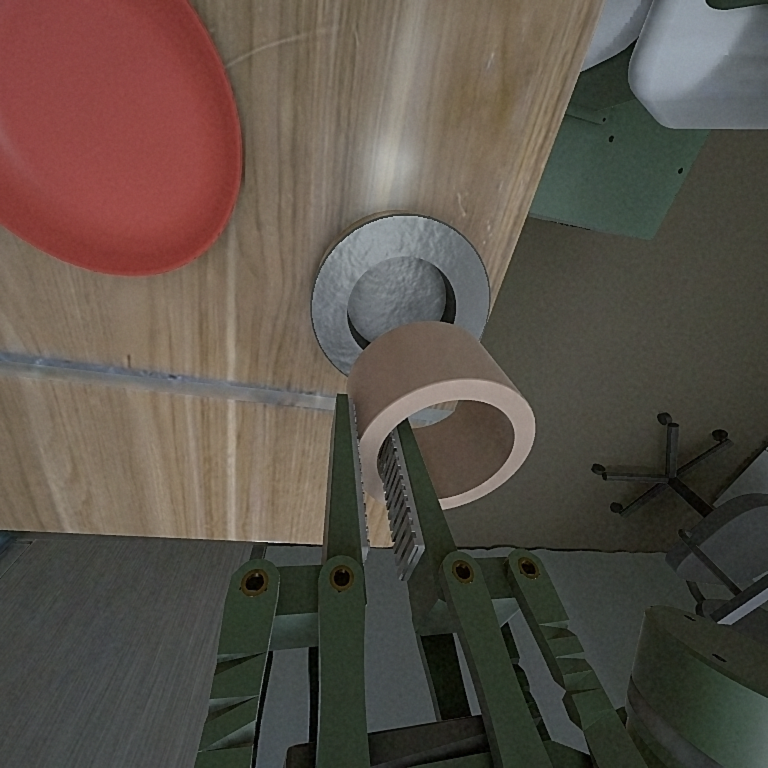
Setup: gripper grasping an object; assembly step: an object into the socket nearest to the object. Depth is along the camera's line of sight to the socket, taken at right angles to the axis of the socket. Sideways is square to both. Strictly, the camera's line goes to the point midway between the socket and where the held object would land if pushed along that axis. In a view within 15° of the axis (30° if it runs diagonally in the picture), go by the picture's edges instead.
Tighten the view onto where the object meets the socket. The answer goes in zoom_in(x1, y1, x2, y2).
zoom_in(260, 230, 550, 520)
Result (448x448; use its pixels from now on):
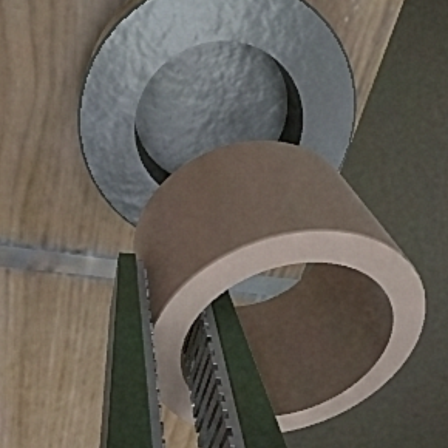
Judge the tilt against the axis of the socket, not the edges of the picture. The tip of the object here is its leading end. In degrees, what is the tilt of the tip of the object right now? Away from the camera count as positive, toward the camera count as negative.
-6°
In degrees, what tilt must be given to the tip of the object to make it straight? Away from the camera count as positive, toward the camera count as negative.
+6°
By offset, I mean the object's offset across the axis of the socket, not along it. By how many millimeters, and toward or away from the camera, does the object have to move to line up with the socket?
10.2 mm toward the camera.
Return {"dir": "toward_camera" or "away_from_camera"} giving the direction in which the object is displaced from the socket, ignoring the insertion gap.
{"dir": "away_from_camera"}
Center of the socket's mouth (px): [219, 130]
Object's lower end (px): [245, 243]
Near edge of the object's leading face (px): [206, 150]
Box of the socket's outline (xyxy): [134, 40, 302, 206]
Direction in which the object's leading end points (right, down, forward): [-0.15, -0.57, 0.81]
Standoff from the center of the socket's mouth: 86.0 mm
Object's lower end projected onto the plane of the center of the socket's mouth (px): [212, 154]
